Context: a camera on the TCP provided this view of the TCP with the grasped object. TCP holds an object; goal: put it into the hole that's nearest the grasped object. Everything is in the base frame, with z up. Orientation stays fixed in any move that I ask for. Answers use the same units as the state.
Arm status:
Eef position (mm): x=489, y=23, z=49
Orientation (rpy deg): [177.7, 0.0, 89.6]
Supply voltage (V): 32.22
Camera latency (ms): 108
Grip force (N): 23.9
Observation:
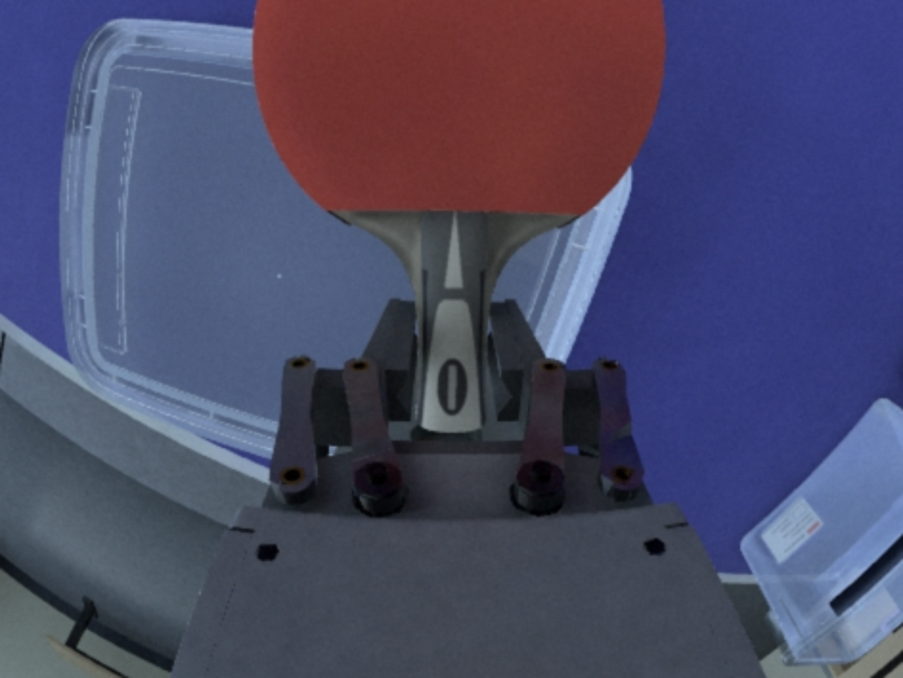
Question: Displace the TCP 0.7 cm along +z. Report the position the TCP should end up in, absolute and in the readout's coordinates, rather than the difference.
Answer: x=489, y=23, z=56
